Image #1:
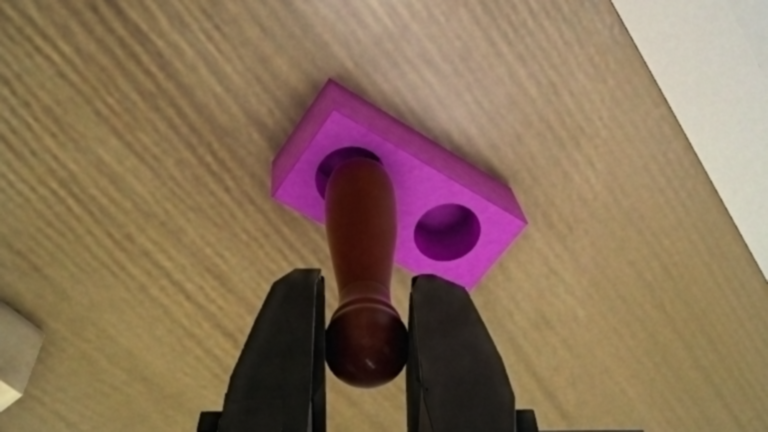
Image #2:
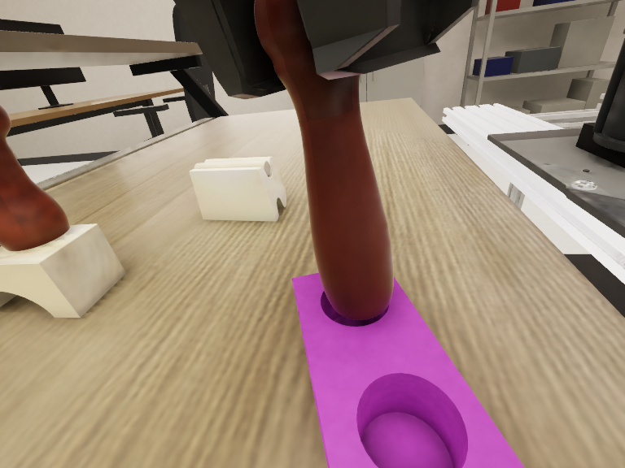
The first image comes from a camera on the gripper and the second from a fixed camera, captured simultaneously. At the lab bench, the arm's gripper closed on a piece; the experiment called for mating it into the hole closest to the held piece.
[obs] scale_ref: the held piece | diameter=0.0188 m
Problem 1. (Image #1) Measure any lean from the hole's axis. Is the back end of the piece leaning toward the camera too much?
No
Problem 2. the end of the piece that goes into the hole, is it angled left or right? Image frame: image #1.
right
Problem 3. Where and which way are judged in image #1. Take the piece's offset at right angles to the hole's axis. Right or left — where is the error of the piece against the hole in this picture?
Right
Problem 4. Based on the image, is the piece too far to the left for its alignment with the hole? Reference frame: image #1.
No
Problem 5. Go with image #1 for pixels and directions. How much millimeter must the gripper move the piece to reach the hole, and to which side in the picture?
2.2 mm to the left
